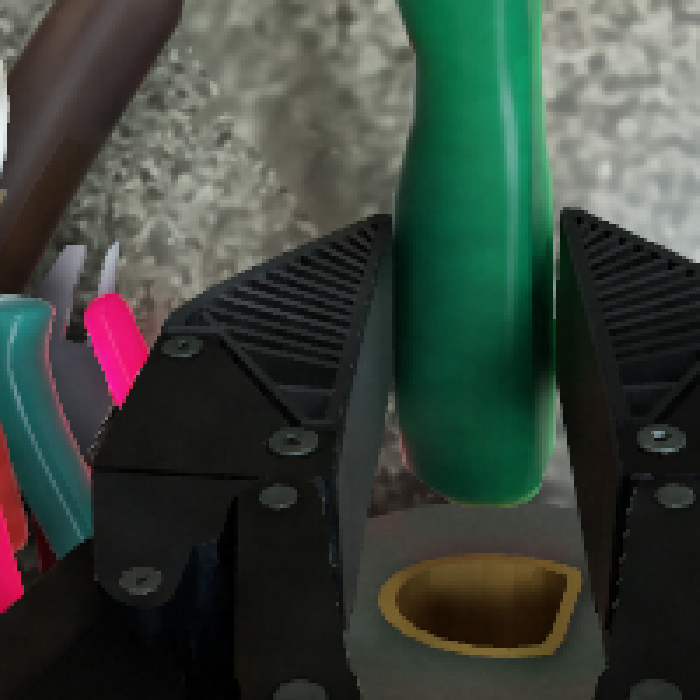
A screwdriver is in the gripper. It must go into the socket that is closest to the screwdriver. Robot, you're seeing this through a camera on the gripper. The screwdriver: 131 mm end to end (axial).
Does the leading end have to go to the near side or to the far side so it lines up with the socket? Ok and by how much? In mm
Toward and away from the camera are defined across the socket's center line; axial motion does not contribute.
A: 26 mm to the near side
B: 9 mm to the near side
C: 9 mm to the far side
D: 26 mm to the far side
B
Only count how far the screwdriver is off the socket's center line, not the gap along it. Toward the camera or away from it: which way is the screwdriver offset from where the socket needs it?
Away
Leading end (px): (486, 491)
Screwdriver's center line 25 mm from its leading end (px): (482, 353)
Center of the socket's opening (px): (488, 600)
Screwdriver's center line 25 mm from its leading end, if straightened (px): (484, 347)
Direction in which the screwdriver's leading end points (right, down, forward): [0.03, 0.97, 0.24]
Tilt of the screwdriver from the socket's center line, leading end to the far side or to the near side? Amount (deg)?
Far side, 5.5°
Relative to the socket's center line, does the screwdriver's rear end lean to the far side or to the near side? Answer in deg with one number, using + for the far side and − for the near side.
-5.5
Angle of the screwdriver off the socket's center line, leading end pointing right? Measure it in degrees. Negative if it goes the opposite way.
+1.0
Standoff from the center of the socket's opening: 16 mm
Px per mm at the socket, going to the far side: 3.3
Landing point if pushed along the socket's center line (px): (487, 573)
